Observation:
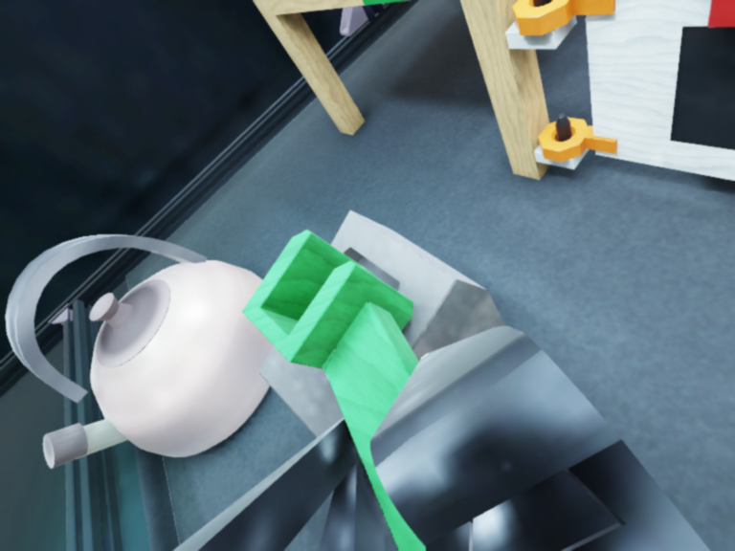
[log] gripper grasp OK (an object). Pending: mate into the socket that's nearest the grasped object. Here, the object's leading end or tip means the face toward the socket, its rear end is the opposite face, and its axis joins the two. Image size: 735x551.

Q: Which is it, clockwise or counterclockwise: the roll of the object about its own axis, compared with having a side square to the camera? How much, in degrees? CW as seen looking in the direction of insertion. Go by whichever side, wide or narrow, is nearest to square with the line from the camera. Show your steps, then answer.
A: Across its leading end, its midline runs from (345, 357) to (393, 288)
Square to the camera, that would run from (352, 362) to (386, 284)
So it's rolled about 13° clockwise
=> Clockwise, 13°

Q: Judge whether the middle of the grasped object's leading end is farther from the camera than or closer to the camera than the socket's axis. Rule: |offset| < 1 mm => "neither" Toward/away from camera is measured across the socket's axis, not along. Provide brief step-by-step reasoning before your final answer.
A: Leading end at (369, 323), socket at (350, 303)
Gap along the axis ≈ 4.7 mm
Pushed straight in, it lands at (376, 323)
Its miss has a component of 27.8 px closer to the camera
Scale that way ≈ 2.41 px/mm
Offset = 27.8 / 2.41 = 11.5 mm
=> Closer

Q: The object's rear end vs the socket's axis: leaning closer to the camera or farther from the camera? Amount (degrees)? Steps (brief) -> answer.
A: If it were straight, the object would be seen about 31° from end-on
It's seen about 31° from end-on
Its rear end leans 31 - 31 = 0°
=> 0°

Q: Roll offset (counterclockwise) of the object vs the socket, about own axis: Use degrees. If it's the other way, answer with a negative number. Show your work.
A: Across its leading end, its midline runs from (345, 357) to (393, 288)
Matched to the socket, that would run from (344, 357) to (394, 288)
So it's rolled about 1° counterclockwise
=> 1

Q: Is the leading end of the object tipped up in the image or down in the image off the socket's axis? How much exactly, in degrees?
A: Down, 11°

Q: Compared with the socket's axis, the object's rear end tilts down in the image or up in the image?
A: Up

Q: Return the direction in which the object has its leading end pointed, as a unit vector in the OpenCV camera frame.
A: [0.48, 0.31, 0.82]

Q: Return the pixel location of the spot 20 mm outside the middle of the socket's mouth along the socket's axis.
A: (315, 299)

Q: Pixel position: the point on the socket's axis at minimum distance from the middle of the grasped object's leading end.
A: (342, 303)

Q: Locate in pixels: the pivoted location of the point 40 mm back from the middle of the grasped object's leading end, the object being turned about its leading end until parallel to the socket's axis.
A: (287, 318)
